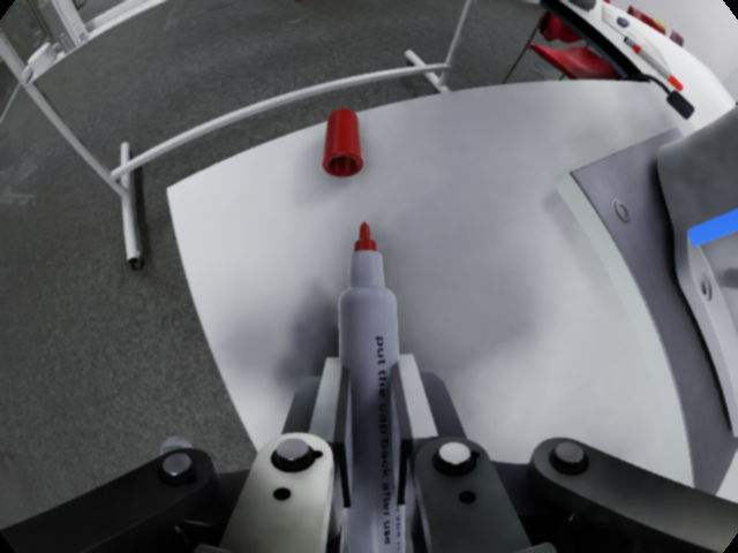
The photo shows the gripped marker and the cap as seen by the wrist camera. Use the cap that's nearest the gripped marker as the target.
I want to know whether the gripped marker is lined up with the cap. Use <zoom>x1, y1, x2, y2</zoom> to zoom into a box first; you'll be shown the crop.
<zoom>210, 40, 480, 310</zoom>
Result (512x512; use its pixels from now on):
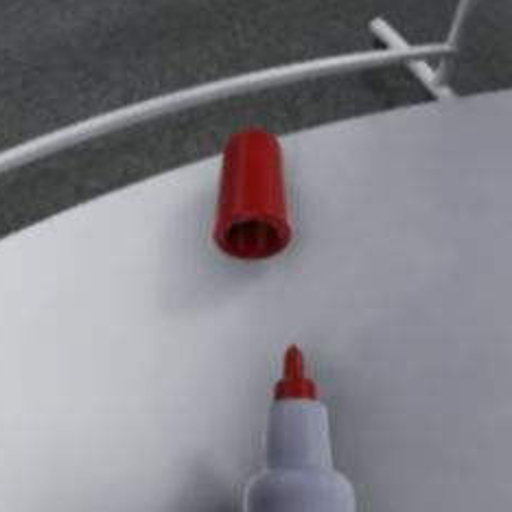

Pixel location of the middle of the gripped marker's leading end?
[293, 343]

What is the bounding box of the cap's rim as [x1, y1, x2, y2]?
[224, 221, 280, 255]

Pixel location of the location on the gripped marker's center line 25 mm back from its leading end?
[298, 484]

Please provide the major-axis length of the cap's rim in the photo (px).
57 px

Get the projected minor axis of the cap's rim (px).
34 px

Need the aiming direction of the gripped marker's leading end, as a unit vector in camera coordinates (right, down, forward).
[-0.04, -0.95, 0.30]

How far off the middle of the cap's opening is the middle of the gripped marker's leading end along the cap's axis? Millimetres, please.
28 mm

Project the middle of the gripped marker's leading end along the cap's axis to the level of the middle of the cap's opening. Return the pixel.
[287, 217]

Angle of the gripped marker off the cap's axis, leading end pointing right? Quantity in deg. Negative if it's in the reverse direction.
0

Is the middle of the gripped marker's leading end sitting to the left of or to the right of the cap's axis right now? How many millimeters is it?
Right, 7 mm

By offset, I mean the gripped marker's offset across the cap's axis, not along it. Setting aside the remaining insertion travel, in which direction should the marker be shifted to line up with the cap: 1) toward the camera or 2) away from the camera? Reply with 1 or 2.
2

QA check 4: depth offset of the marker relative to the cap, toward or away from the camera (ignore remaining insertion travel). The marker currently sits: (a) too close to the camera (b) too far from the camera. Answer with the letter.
a
